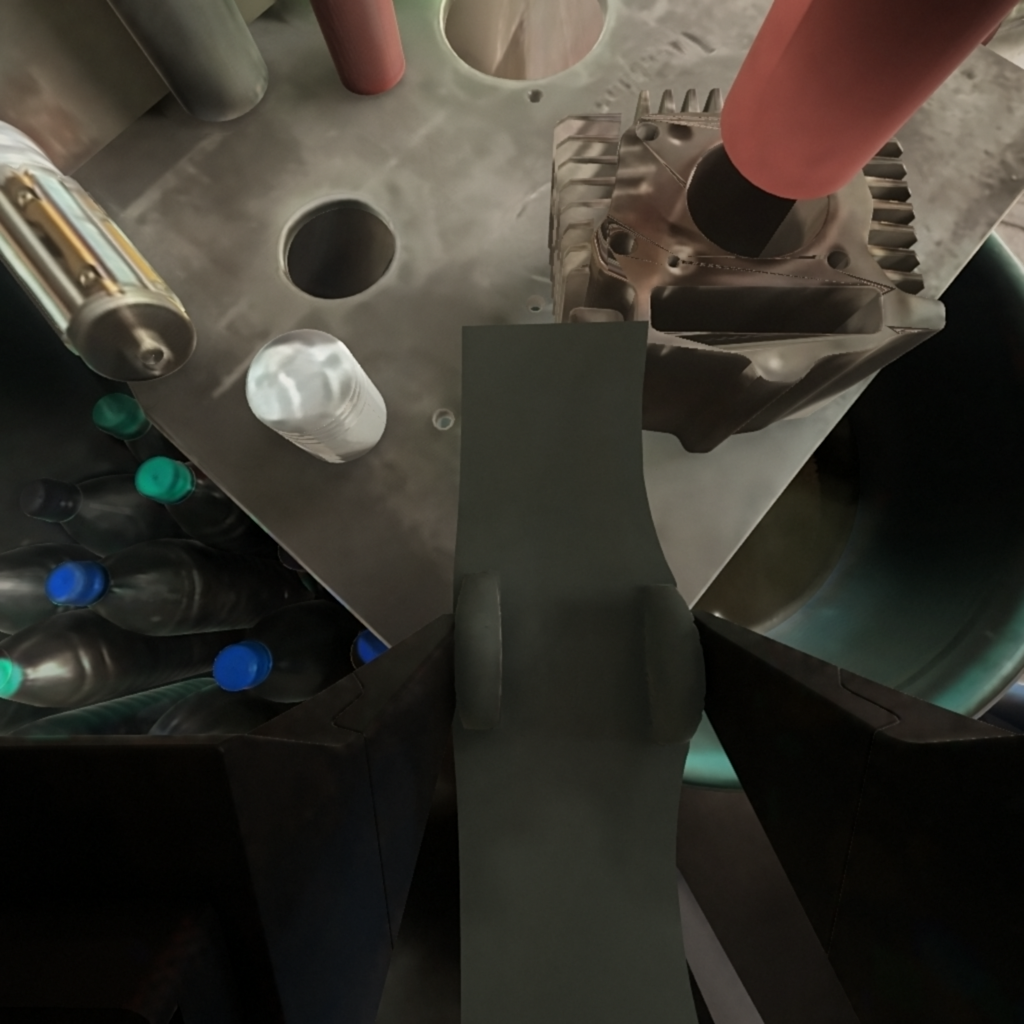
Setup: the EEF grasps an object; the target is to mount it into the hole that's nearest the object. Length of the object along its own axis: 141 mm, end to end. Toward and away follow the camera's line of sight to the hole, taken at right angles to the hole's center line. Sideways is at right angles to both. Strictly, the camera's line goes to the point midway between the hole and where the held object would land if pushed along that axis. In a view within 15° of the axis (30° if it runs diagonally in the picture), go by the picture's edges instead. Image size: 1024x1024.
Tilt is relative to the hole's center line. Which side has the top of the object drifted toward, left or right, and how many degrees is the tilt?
Right, 5.9°
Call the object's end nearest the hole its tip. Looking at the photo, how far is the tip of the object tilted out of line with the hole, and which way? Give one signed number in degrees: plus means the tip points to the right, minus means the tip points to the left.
-5.9°
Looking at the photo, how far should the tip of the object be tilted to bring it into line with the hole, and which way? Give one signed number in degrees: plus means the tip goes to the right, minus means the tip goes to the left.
5.9°
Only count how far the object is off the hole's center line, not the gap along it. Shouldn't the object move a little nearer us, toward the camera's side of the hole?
Yes
